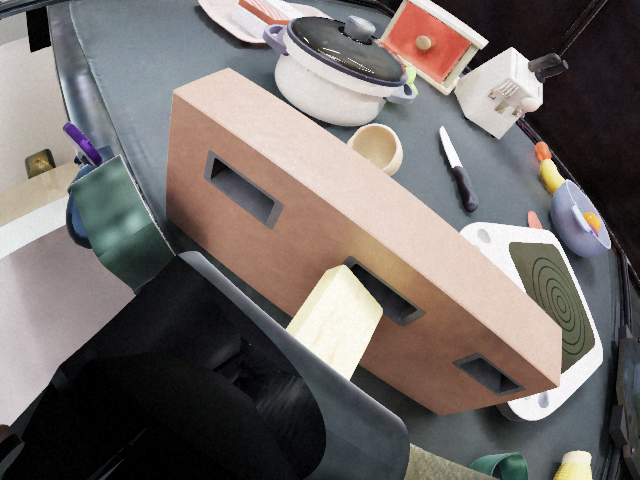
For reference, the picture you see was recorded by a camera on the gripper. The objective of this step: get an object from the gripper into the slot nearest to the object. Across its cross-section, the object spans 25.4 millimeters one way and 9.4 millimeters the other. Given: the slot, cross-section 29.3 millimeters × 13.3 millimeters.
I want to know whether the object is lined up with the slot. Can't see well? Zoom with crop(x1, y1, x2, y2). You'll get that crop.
crop(260, 200, 470, 410)
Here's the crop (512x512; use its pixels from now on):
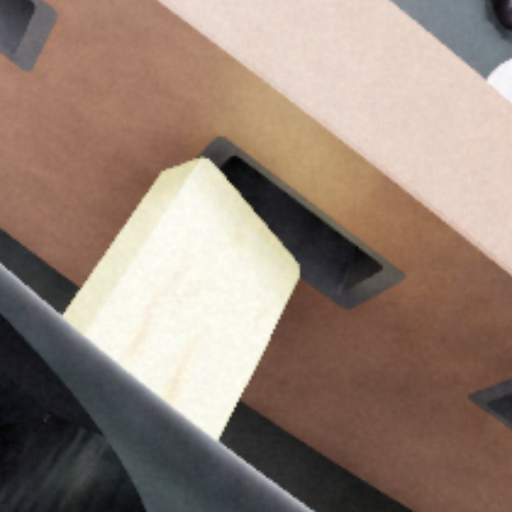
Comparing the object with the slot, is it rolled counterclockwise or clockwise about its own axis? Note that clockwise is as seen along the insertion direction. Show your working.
Across its leading end, its midline runs from x=184, y=158 to x=282, y=272
Matched to the slot, that would run from x=169, y=168 to x=299, y=265
So it's rolled about 19° clockwise
So: Clockwise
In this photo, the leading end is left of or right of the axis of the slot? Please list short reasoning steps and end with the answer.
Leading end at x=235, y=218, slot at x=288, y=229
Gap along the axis ≈ 2.9 mm
Pushed straight in, it lands at x=243, y=204
Its miss has a component of 52.4 px left
Scale that way ≈ 6.47 px/mm
Offset = 52.4 / 6.47 = 8.1 mm
So: Left
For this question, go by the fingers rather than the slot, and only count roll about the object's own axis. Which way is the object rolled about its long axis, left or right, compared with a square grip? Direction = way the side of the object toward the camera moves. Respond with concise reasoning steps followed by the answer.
Across its leading end, its midline runs from x=184, y=158 to x=282, y=272
Square in the fingers, that would run from x=174, y=163 to x=292, y=269
So it's rolled about 11° right
So: Right
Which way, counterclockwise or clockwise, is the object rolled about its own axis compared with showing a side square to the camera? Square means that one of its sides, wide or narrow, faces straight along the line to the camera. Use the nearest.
Clockwise
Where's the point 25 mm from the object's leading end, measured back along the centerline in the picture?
x=160, y=347
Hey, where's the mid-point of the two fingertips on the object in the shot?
x=77, y=469
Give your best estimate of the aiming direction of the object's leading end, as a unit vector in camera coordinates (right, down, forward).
[0.47, -0.61, 0.64]
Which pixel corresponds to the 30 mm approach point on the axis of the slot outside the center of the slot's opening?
x=206, y=390
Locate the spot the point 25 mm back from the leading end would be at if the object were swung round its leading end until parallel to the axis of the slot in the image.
x=160, y=348
